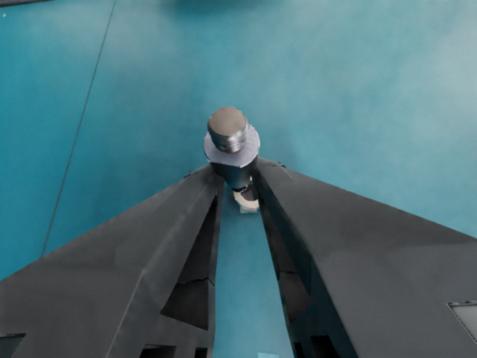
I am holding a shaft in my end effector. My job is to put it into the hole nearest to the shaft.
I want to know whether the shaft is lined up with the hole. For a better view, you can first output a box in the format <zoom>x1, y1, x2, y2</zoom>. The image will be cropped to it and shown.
<zoom>190, 130, 290, 230</zoom>
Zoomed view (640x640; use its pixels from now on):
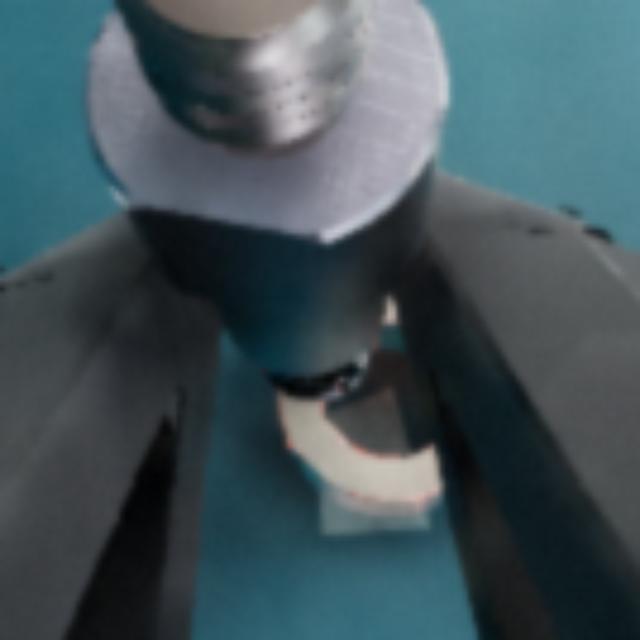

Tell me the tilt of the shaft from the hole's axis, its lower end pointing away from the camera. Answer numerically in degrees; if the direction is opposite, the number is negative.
2.3

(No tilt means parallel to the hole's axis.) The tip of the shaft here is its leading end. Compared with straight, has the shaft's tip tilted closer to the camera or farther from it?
Farther from the camera.

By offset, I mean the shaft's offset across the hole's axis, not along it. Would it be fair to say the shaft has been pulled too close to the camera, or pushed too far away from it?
pushed

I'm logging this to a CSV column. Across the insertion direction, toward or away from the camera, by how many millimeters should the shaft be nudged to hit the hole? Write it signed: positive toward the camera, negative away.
2.0

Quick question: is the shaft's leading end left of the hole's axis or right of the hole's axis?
Left

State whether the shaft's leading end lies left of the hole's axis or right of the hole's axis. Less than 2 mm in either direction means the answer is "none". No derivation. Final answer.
Left

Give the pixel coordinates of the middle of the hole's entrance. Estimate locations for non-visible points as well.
(390, 388)

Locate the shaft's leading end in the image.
(315, 352)

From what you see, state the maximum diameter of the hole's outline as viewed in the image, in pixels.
139 px

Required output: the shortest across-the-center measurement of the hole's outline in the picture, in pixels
133 px

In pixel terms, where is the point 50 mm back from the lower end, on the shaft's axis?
(272, 127)

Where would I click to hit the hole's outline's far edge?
(386, 322)

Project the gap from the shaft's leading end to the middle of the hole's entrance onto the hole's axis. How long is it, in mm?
8.0 mm

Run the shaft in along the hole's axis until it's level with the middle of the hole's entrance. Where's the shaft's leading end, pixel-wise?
(319, 374)

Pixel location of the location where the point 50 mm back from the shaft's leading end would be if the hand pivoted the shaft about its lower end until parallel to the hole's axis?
(275, 96)
